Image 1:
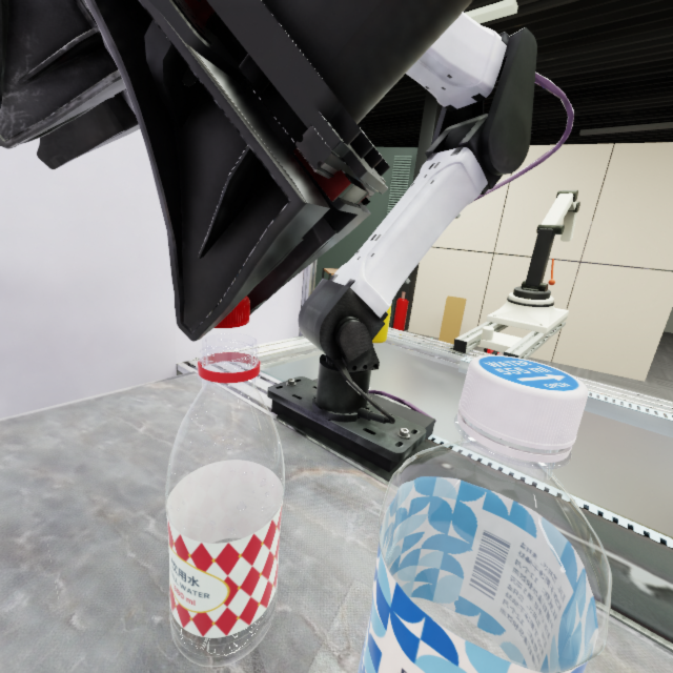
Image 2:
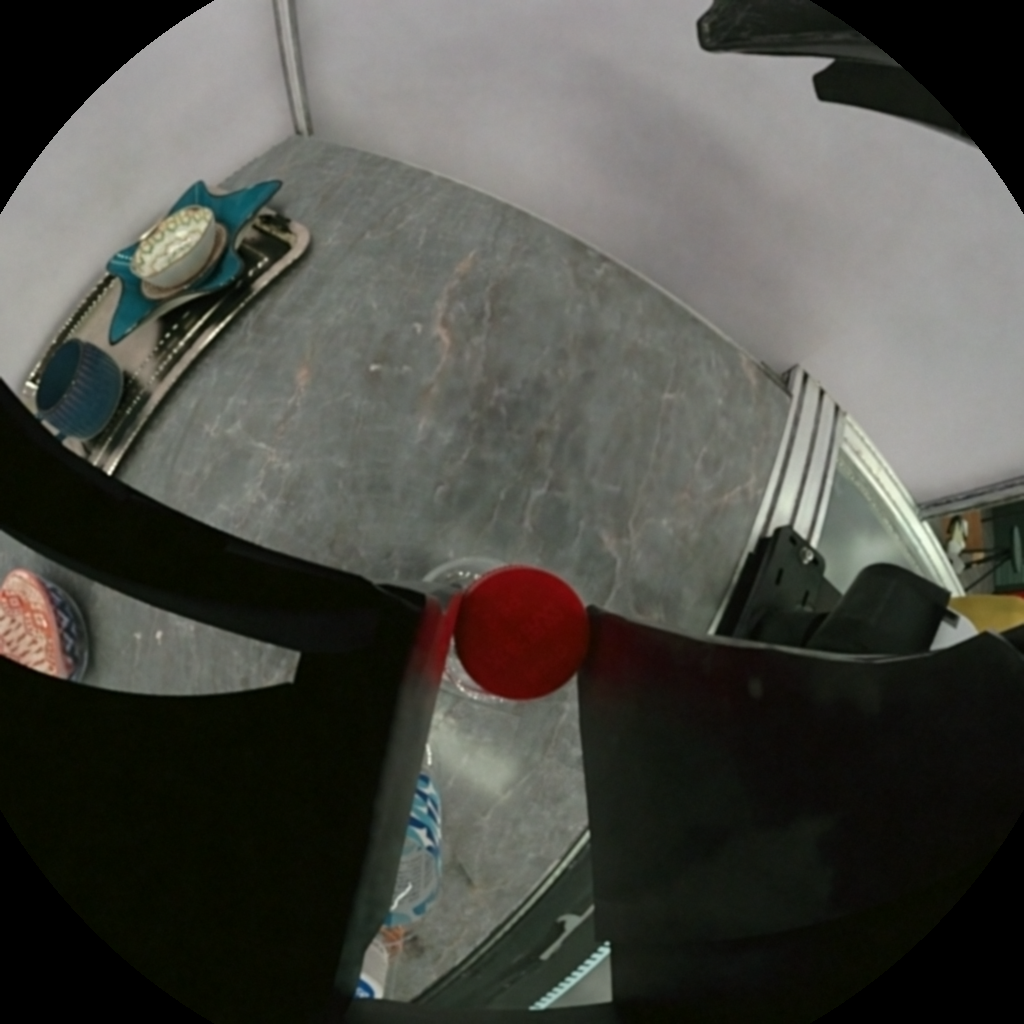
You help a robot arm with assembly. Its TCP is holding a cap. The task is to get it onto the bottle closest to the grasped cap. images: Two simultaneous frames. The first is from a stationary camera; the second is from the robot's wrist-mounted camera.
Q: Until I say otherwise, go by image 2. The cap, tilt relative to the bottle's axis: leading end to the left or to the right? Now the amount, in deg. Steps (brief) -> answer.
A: Leading end at (517, 628)
10 mm back along its center line: (523, 636)
If it were straight, that would be at (525, 633)
The difference has a component of 1.9 px to the left
At about 4.94 px/mm, that's 1.9 / 4.94 = 0.4 mm
Its rear end leans asin(0.4 / 10) = 2° that way, so its leading end points to the right
Answer: 2° right

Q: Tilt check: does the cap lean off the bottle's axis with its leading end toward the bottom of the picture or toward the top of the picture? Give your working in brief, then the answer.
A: Leading end at (517, 628)
10 mm back along its center line: (523, 636)
If it were straight, that would be at (525, 633)
The difference has a component of 2.7 px toward the bottom of the picture
At about 4.91 px/mm, that's 2.7 / 4.91 = 0.5 mm
Its rear end leans asin(0.5 / 10) = 3° that way, so its leading end points toward the top of the picture
Answer: Up

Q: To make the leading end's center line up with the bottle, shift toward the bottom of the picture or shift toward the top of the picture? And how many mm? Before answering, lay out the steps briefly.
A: Leading end at (517, 628), bottle at (495, 655)
Gap along the axis ≈ 8.4 mm
Pushed straight on, it lands at (511, 624)
Its miss has a component of 31.1 px toward the top of the picture
Scale that way ≈ 4.01 px/mm
Offset = 31.1 / 4.01 = 7.8 mm
Answer: 7.8 mm down

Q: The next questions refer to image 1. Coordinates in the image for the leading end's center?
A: (218, 318)

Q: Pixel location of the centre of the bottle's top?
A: (230, 340)

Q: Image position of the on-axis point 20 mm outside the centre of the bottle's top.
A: (230, 297)

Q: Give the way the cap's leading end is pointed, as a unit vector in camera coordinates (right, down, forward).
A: [-0.15, 0.94, 0.31]

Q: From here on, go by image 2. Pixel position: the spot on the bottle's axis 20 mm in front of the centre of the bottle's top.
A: (507, 673)

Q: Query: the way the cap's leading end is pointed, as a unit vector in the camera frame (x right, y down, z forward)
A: [-0.11, 0.12, 0.99]

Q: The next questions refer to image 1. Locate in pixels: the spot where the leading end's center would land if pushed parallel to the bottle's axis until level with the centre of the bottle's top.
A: (217, 335)

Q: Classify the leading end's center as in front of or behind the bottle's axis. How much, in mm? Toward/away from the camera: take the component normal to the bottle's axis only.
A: 6.8 mm behind
